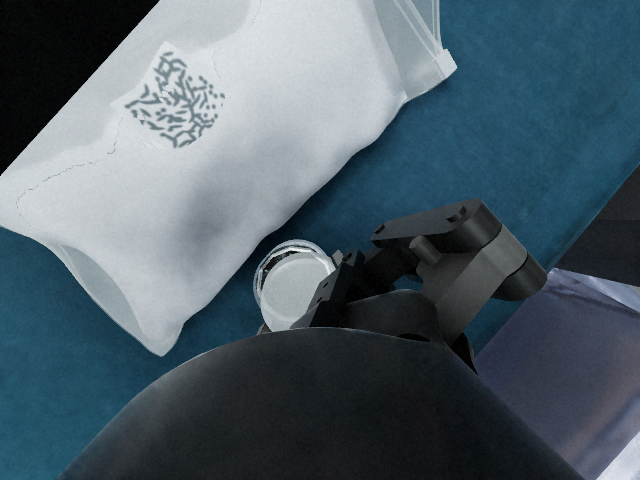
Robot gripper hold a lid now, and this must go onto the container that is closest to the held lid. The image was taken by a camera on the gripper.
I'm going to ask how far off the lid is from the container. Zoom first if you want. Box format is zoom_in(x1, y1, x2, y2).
zoom_in(260, 200, 440, 380)
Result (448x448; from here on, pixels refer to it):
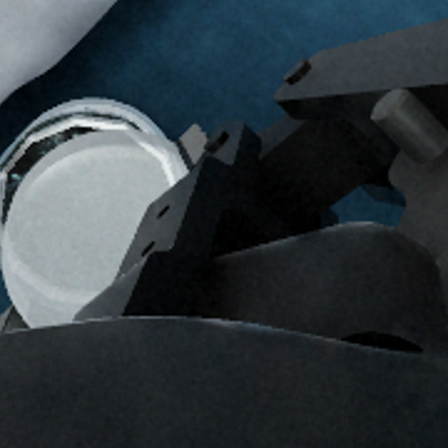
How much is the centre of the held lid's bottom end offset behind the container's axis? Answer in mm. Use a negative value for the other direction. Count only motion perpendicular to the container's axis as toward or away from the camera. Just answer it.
3.8
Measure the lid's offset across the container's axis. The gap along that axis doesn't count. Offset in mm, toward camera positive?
-3.8 mm
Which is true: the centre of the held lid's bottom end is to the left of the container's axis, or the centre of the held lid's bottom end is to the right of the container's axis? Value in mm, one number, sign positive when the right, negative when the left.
7.9
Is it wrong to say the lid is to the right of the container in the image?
No
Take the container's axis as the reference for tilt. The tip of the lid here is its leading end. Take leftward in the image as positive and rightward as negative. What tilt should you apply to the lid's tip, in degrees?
-5°
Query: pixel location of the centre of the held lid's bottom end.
(117, 235)
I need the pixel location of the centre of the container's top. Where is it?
(87, 213)
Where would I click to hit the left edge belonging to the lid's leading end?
(5, 228)
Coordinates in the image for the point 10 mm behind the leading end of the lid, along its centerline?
(120, 252)
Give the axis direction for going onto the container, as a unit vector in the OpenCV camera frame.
[-0.04, -0.10, 0.99]
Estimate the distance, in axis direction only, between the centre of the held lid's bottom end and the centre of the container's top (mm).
3.4
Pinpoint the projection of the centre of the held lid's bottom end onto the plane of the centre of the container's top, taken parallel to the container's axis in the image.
(117, 231)
